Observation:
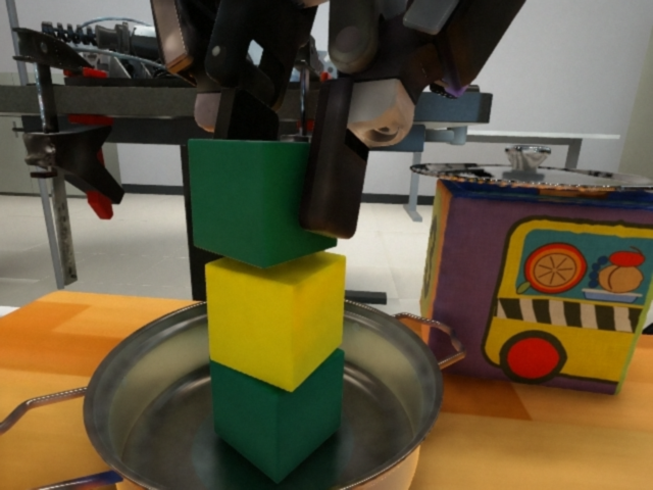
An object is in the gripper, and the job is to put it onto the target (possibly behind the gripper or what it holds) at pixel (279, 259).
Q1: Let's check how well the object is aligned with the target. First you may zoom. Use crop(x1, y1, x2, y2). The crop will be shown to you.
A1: crop(130, 60, 420, 350)
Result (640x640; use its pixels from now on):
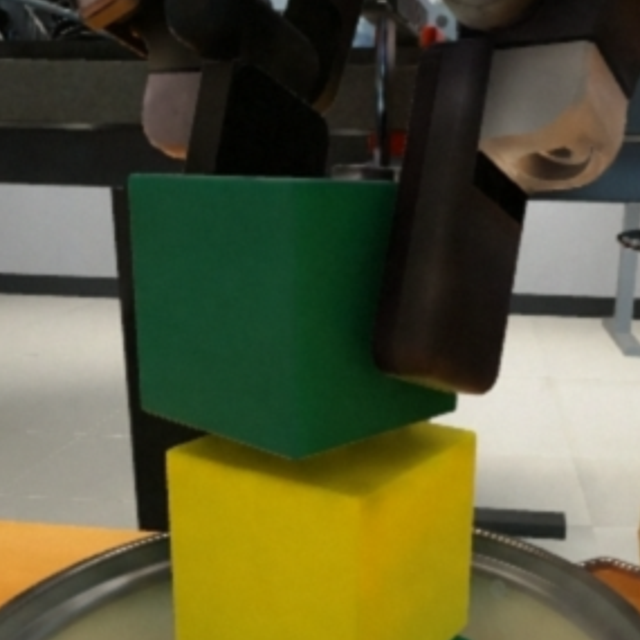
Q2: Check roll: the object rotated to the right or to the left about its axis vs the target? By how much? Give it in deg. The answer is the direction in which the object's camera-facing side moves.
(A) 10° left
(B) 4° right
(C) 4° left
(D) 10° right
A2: A
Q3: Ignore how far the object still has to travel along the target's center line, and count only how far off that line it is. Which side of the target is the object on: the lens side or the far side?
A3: the far side
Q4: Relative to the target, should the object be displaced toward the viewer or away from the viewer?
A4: Toward the viewer
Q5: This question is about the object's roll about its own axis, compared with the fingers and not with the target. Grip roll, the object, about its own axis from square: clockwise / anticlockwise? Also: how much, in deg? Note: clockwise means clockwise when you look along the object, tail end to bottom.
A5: clockwise, 11°
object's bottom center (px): [302, 411]
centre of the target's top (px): [329, 439]
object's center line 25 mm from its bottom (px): [300, 214]
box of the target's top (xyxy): [161, 396, 480, 499]
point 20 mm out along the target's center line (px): [328, 283]
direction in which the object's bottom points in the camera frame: [-0.03, 0.96, 0.26]
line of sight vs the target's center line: 72°
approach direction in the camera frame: [-0.03, 0.96, 0.28]
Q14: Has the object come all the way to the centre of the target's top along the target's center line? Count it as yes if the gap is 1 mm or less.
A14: no
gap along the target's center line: 3.1 mm
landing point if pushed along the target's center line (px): [302, 434]
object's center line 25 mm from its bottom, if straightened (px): [300, 214]
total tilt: 1°
